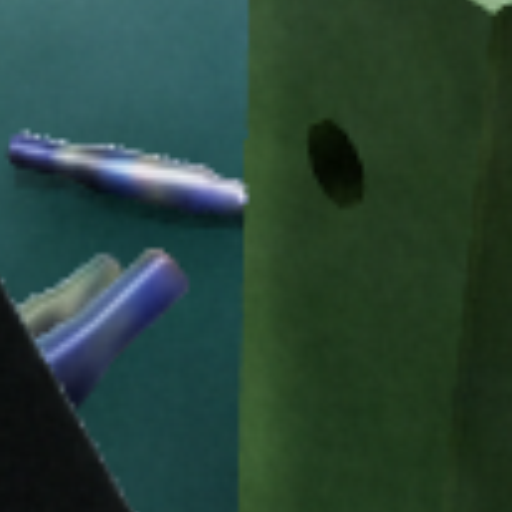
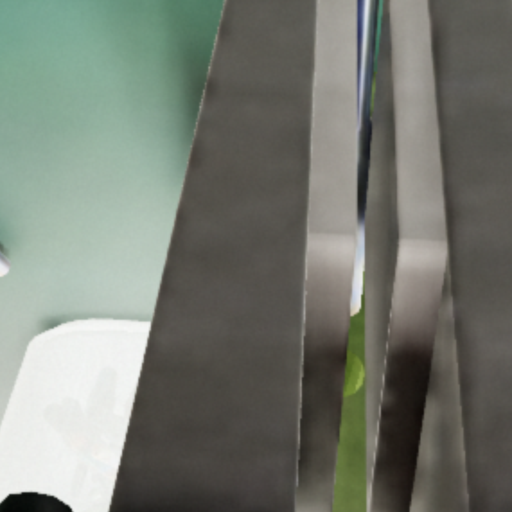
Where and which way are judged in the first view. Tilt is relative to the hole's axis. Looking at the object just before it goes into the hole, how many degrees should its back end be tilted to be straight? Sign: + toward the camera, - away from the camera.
+15.9°
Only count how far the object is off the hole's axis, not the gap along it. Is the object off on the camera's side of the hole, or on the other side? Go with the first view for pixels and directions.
the other side
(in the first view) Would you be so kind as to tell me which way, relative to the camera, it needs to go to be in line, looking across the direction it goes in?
Toward the camera
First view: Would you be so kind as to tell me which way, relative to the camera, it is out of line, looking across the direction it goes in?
Away from the camera
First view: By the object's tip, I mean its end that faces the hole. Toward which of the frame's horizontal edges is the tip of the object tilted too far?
Toward the top edge
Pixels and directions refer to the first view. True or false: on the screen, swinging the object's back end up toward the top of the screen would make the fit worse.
False
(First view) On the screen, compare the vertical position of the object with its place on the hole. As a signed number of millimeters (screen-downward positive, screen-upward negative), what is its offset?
+1.8 mm
